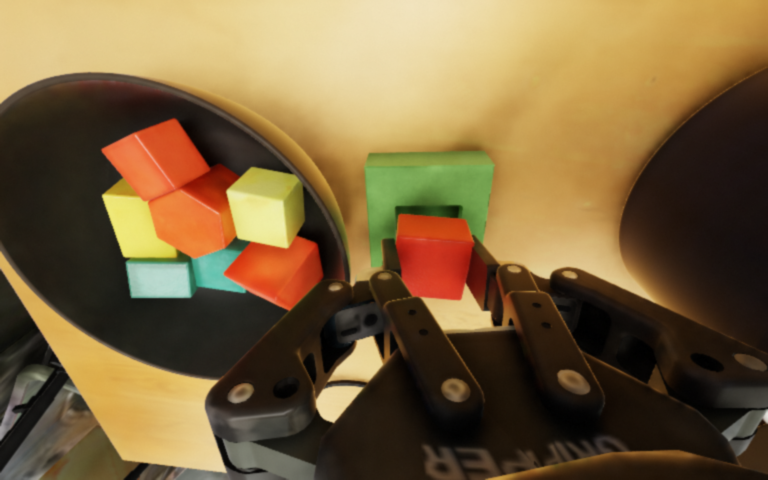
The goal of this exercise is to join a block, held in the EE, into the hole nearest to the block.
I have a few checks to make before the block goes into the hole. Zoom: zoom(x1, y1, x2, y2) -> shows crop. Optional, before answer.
zoom(370, 150, 500, 280)
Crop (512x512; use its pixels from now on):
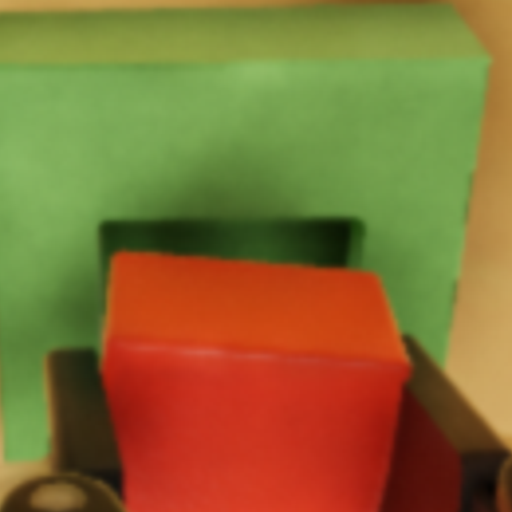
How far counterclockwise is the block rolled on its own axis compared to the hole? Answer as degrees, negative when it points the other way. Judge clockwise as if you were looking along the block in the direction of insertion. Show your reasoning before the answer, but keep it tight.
Across its leading end, its midline runs from [101, 360] to [357, 382]
Matched to the hole, that would run from [101, 371] to [359, 372]
So it's rolled about 5° clockwise
Answer: -5
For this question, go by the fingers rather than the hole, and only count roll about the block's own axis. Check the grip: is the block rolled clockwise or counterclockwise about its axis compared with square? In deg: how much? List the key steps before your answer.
Across its leading end, its midline runs from [101, 360] to [357, 382]
Square in the fingers, that would run from [101, 369] to [359, 373]
So it's rolled about 5° clockwise
Answer: 5° clockwise
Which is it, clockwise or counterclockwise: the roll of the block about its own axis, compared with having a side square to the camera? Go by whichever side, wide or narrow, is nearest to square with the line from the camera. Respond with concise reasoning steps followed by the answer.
Across its leading end, its midline runs from [101, 360] to [357, 382]
Square to the camera, that would run from [102, 384] to [359, 358]
So it's rolled about 12° clockwise
Answer: Clockwise
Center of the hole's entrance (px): [226, 331]
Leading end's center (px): [229, 371]
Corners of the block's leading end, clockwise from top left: [111, 247], [381, 269], [336, 484], [92, 463]
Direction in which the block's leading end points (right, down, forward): [0.07, -0.49, 0.87]
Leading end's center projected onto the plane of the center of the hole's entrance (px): [225, 340]
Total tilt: 2°
